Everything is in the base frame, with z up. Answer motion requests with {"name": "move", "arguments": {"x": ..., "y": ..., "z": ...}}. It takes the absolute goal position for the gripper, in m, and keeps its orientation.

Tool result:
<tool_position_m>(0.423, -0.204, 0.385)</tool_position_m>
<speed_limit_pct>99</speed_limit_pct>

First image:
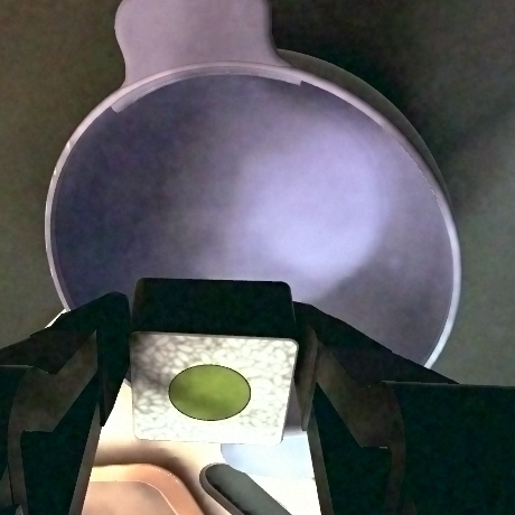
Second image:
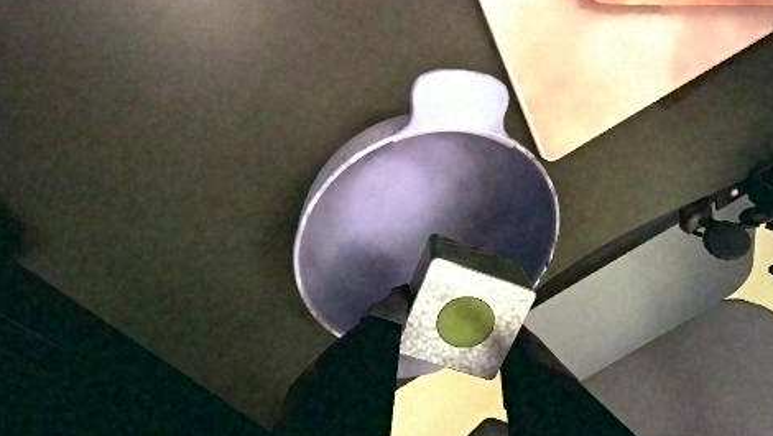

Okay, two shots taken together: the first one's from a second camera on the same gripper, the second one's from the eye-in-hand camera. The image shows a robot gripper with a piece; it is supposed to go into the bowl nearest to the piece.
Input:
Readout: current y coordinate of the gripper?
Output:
-0.204 m
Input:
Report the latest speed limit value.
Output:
99%
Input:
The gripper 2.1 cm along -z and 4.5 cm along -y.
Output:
{"name": "move", "arguments": {"x": 0.423, "y": -0.249, "z": 0.364}}
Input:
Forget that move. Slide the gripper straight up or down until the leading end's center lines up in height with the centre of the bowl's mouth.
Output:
{"name": "move", "arguments": {"x": 0.423, "y": -0.204, "z": 0.361}}
